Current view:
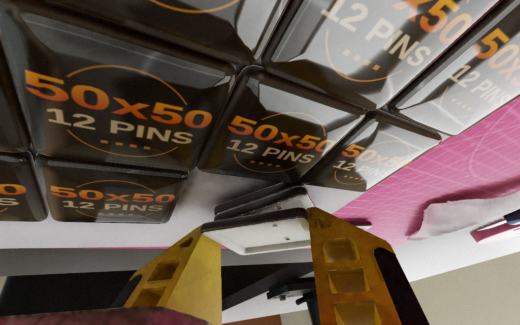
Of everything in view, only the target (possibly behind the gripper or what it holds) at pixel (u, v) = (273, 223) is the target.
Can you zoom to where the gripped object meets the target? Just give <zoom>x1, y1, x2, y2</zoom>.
<zoom>140, 95, 370, 325</zoom>
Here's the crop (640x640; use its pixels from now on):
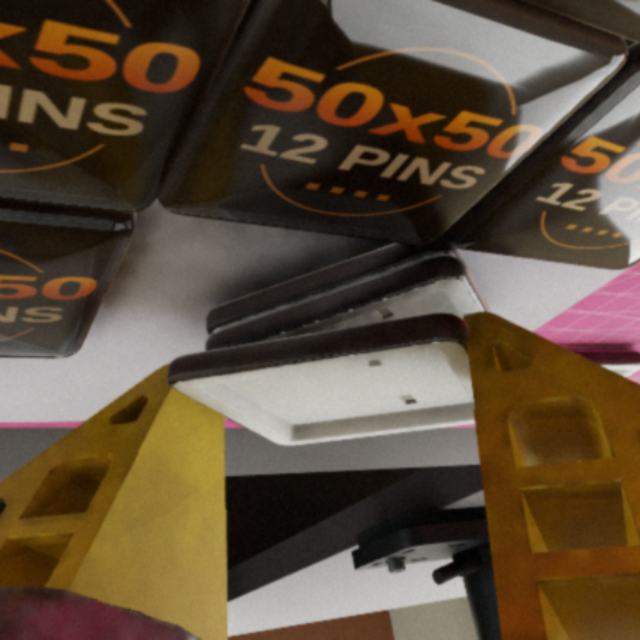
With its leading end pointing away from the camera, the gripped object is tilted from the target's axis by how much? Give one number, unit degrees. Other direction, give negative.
-1
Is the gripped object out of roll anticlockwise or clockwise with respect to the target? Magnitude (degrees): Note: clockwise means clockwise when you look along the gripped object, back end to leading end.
2° clockwise
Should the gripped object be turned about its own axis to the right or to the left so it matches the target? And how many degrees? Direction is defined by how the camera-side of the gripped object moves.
2° left
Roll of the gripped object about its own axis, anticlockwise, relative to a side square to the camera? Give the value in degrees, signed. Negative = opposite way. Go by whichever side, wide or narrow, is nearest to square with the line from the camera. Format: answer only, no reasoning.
+17
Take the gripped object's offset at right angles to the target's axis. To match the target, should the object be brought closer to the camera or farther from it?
Farther
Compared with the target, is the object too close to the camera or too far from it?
Too close
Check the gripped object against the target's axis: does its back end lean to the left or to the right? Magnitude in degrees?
8° left
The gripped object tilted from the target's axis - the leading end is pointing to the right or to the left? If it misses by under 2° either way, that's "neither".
right
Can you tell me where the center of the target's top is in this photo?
(371, 358)
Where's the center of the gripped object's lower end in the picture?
(351, 370)
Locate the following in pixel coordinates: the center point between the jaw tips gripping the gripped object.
(332, 350)
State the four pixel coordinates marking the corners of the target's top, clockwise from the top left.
(195, 359), (465, 270), (512, 357), (306, 419)
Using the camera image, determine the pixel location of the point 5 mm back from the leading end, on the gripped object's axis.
(352, 396)
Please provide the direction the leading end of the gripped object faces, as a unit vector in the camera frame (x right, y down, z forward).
[-0.03, -0.84, 0.55]
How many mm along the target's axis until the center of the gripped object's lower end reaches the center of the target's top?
5.0 mm
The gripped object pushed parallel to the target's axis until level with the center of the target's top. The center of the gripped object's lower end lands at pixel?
(346, 344)
